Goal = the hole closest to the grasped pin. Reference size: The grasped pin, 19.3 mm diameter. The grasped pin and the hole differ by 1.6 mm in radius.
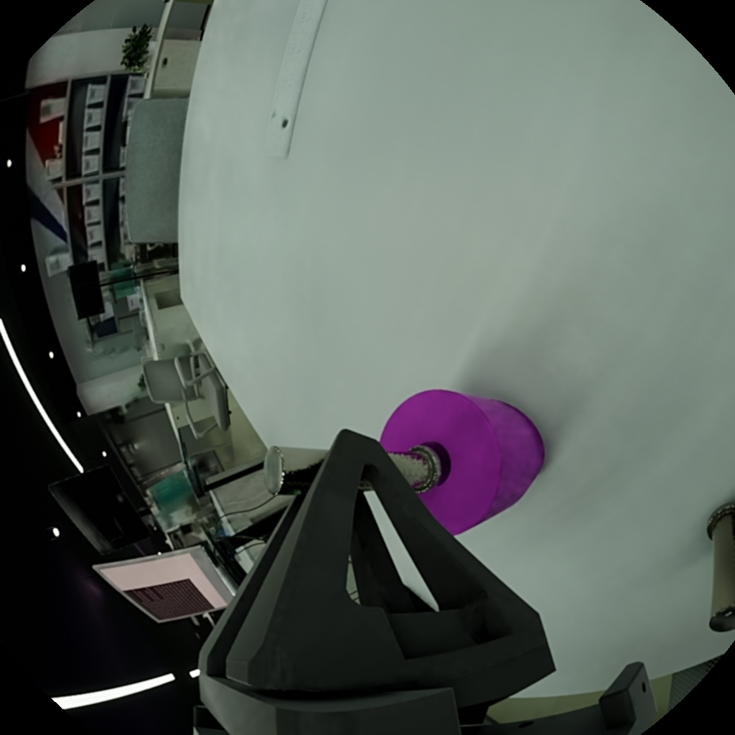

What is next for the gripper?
Swing the grasped pin's tail end 3° toward the bottom of the picture and 3° nearer to the camera, pivoting on its leading end. Move the grasped pin 1.6 mm toward the top of the picture and 8.4 mm further from the camera. Then guide it straight in.
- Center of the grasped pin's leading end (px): (422, 469)
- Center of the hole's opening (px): (430, 464)
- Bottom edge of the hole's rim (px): (432, 488)
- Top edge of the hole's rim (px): (427, 441)
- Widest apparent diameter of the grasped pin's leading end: 46 px
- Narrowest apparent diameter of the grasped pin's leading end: 36 px
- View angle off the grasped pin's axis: 40°
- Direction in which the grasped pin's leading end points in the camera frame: [0.76, 0.19, 0.62]
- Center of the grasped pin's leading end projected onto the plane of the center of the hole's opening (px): (445, 466)
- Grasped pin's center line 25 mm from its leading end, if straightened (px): (380, 474)
